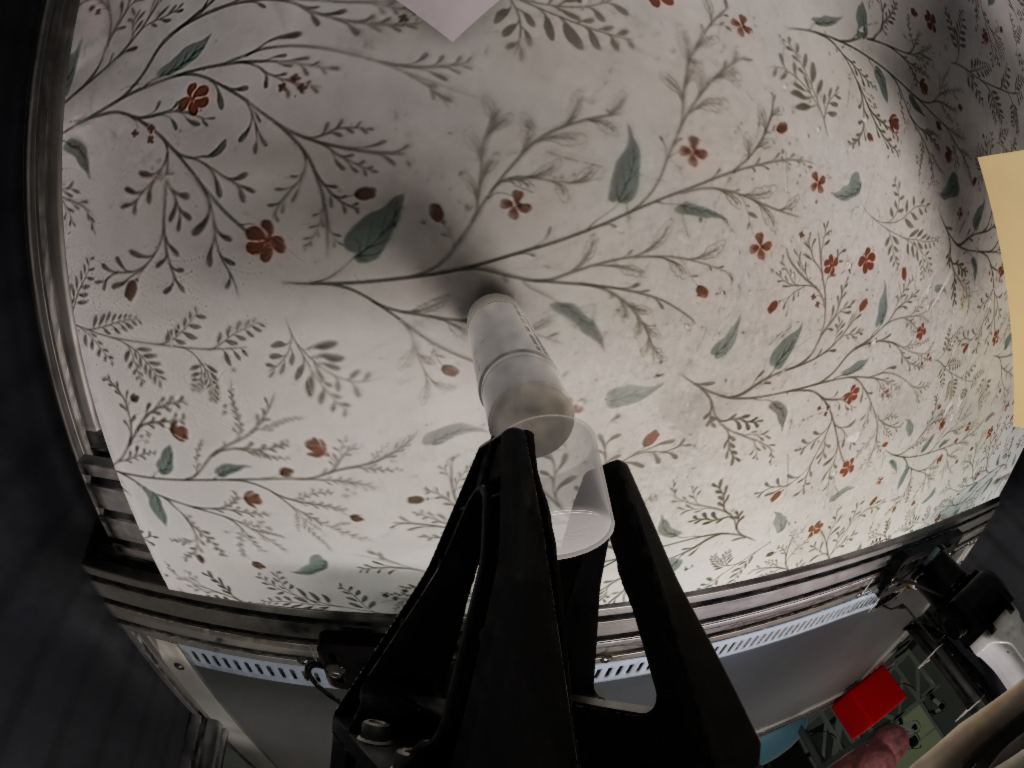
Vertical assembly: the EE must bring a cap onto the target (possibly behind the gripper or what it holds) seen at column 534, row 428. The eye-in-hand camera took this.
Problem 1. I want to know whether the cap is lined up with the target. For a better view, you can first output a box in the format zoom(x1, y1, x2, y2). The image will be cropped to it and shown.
zoom(450, 330, 650, 530)
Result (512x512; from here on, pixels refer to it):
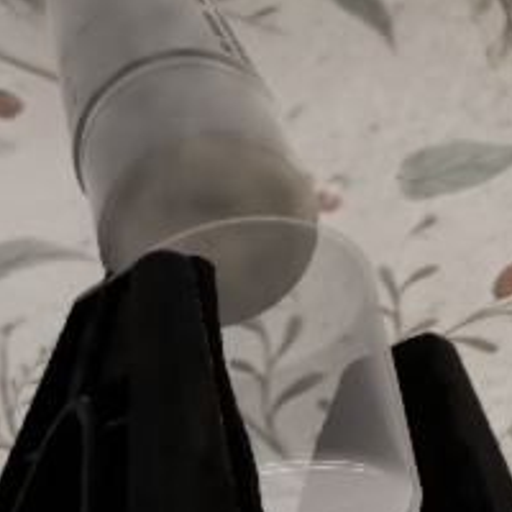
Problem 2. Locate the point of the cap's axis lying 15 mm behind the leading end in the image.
(264,433)
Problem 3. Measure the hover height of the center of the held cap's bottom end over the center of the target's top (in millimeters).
6
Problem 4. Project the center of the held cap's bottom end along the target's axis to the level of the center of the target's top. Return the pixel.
(231,271)
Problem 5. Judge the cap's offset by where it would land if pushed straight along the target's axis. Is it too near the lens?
No
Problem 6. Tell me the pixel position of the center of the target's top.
(217,251)
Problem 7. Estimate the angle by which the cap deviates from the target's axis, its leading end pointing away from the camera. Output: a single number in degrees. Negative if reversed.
-17
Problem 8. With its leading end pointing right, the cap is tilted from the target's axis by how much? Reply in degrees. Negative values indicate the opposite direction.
9
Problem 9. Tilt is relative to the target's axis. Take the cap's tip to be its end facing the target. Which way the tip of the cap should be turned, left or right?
It should be turned to the left.
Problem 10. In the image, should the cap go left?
Yes
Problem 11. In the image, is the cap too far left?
No
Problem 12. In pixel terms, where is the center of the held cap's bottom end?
(243,303)
